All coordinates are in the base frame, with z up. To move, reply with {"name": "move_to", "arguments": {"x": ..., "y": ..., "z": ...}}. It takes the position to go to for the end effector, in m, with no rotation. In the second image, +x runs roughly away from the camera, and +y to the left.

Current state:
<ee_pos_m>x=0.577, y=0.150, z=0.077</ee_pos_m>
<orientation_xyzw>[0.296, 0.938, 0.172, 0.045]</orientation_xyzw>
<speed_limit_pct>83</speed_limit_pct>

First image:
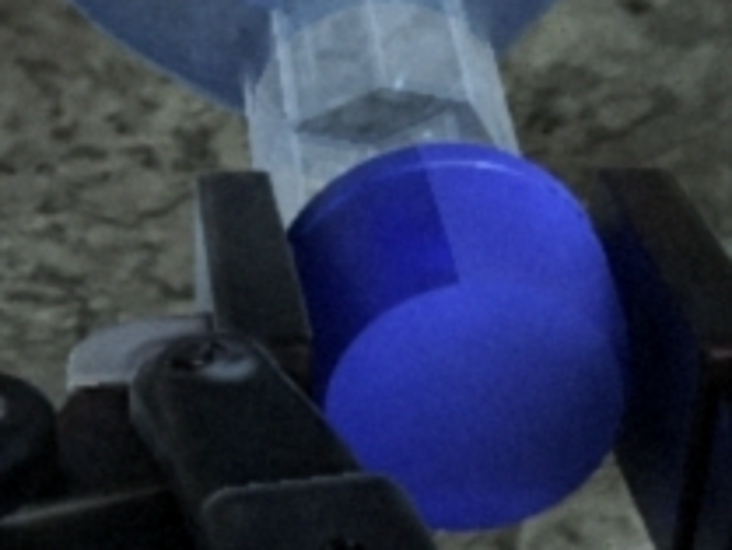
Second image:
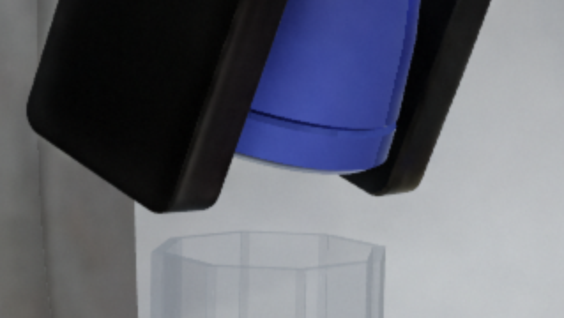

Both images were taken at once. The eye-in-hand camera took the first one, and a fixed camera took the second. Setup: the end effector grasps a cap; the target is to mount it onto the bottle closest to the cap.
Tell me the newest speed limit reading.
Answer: 83%
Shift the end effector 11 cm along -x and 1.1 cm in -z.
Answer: {"name": "move_to", "arguments": {"x": 0.467, "y": 0.150, "z": 0.066}}
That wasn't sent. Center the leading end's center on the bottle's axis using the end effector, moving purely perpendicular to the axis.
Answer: {"name": "move_to", "arguments": {"x": 0.578, "y": 0.147, "z": 0.077}}
